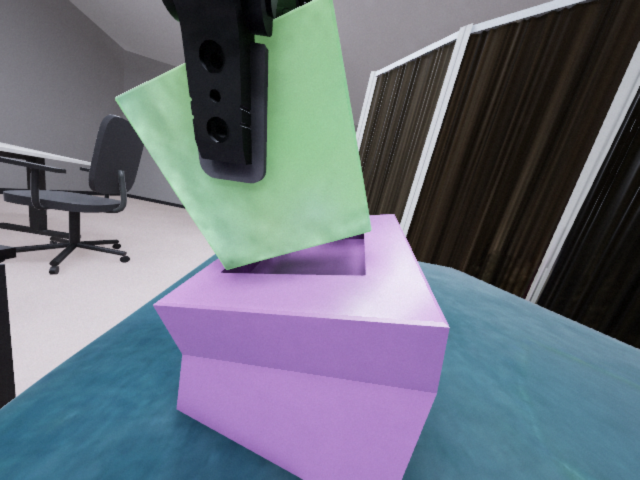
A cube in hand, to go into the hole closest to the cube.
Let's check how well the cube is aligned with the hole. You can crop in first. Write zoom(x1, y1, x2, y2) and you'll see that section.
zoom(130, 20, 430, 320)
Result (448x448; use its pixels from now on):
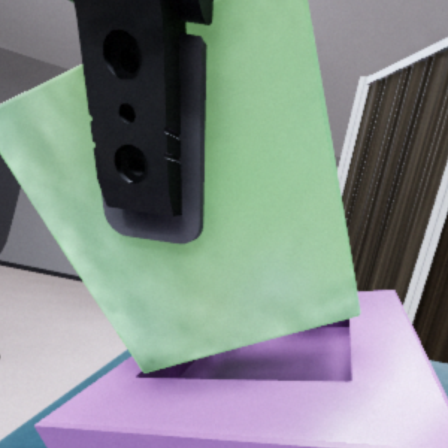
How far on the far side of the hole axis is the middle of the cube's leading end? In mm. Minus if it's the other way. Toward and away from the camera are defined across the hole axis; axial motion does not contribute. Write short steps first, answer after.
Leading end at (257, 308), hole at (262, 331)
Gap along the axis ≈ 10.1 mm
Pushed straight in, it lands at (261, 331)
Its miss has a component of 0.5 px to the far side
Scale that way ≈ 0.93 px/mm
Offset = 0.5 / 0.93 = 0.5 mm
Answer: 0.5
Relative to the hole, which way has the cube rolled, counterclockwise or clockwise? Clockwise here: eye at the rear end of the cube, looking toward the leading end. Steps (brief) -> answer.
Across its leading end, its midline runs from (180, 330) to (342, 284)
Matched to the hole, that would run from (187, 324) to (343, 288)
So it's rolled about 10° counterclockwise
Answer: counterclockwise
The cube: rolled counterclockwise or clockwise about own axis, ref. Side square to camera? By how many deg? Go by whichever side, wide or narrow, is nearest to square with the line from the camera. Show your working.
Across its leading end, its midline runs from (180, 330) to (342, 284)
Square to the camera, that would run from (175, 338) to (337, 279)
So it's rolled about 13° clockwise
Answer: clockwise, 13°
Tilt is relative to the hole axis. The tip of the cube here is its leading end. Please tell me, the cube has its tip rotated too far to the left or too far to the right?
Too far to the right.
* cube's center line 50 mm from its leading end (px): (208, 173)
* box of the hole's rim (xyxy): [131, 300, 351, 381]
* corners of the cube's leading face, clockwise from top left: (204, 304), (332, 266), (361, 316), (140, 375)
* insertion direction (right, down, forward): [0.12, 0.91, 0.39]
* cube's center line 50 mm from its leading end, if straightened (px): (233, 167)
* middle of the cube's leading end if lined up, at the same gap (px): (258, 308)
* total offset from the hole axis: 0.5 mm
